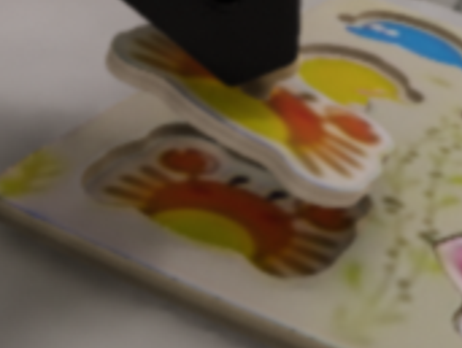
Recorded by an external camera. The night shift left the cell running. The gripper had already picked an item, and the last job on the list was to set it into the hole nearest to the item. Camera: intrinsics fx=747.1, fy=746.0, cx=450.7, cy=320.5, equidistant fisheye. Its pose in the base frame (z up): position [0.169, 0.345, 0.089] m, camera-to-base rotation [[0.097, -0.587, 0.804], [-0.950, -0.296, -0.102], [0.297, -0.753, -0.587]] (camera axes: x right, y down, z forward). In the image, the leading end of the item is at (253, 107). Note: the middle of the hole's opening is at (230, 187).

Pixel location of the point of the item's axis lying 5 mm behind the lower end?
(264, 87)

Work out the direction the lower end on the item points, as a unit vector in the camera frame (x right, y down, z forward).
[-0.52, 0.70, 0.49]

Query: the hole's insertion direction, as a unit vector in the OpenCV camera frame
[-0.30, 0.75, 0.59]

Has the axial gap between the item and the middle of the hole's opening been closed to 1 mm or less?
No

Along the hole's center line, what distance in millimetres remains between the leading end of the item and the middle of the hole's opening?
19.5 mm

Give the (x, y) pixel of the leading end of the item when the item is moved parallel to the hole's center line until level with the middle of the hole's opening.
(238, 189)

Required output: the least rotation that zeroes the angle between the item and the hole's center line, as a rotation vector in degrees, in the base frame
[-14, -4, 0]

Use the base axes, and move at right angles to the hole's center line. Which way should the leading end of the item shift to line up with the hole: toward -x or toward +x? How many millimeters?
0.1 mm -x

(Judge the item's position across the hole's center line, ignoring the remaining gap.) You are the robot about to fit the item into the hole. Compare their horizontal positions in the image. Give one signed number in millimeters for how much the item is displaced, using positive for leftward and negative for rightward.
-1.8 mm

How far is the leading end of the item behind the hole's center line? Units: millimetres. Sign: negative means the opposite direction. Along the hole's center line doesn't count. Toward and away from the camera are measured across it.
-0.4

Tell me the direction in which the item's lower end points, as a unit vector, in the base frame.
[-0.07, 0.24, -0.97]

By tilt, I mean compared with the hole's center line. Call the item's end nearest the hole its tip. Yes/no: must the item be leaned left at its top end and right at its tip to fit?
yes

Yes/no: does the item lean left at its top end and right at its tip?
no
